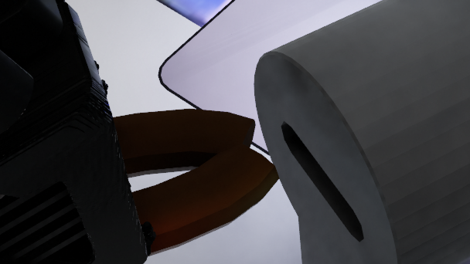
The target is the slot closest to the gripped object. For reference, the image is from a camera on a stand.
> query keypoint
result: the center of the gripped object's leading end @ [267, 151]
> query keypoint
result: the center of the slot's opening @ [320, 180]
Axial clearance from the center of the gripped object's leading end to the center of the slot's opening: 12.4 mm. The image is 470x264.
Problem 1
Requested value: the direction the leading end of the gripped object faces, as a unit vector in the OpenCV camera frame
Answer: [0.94, -0.23, 0.24]
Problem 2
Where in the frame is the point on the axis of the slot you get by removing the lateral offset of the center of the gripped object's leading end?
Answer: [276, 202]
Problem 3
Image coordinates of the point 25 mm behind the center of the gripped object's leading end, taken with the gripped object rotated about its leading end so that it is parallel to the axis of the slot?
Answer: [168, 198]
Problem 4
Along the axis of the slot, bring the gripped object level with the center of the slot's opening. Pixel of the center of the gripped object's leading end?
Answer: [314, 128]
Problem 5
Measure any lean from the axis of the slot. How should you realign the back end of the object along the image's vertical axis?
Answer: Tilt it down
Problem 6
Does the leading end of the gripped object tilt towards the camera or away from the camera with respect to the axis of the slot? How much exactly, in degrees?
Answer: towards, 1 degree
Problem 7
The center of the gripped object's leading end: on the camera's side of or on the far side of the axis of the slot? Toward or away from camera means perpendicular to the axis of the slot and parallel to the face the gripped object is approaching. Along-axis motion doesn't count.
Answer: camera's side
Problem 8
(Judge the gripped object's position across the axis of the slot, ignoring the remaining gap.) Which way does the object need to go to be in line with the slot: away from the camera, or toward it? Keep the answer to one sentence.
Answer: It needs to go away from the camera.
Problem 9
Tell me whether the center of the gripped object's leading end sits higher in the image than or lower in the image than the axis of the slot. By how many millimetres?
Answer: higher, 11.5 mm
